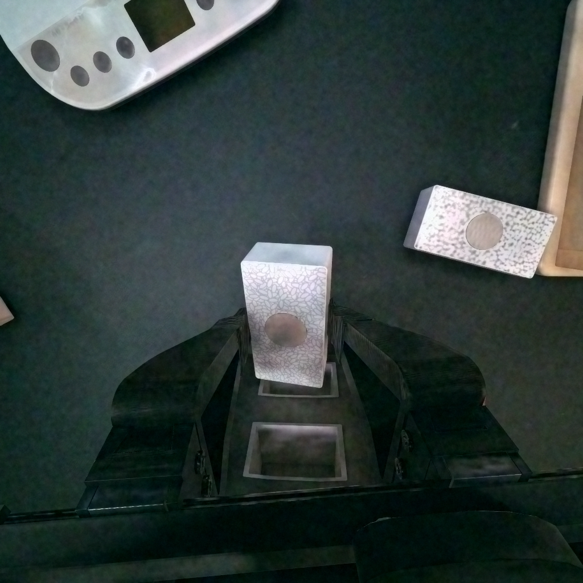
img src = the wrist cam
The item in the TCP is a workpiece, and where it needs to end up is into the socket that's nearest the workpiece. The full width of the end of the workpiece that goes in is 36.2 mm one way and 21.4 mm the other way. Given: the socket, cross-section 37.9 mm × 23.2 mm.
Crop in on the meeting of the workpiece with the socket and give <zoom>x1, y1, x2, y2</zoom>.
<zoom>190, 240, 400, 450</zoom>
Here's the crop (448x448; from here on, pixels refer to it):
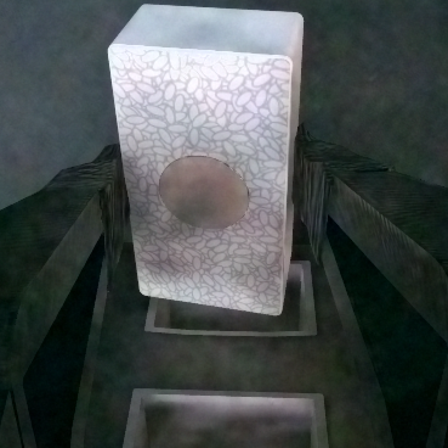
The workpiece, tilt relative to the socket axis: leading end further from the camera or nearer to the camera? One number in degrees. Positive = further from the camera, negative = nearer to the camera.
1
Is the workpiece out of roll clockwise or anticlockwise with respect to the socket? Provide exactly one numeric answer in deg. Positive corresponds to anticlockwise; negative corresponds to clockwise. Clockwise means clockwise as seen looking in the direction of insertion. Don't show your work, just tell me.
-9
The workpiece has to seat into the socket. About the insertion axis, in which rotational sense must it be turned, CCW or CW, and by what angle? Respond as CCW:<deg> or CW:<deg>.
CCW:9
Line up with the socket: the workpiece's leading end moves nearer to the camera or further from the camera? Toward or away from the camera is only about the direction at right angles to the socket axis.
Nearer
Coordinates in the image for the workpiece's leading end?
(217, 275)
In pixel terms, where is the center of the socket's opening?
(231, 295)
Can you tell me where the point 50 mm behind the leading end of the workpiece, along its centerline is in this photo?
(210, 112)
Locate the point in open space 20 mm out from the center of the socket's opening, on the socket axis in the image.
(230, 236)
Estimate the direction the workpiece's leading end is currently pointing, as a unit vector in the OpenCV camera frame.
[0.03, 0.85, 0.53]
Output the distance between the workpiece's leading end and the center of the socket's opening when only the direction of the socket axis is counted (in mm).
4.5 mm
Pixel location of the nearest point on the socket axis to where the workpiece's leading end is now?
(231, 282)
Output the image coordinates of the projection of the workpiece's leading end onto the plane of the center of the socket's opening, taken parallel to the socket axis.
(218, 287)
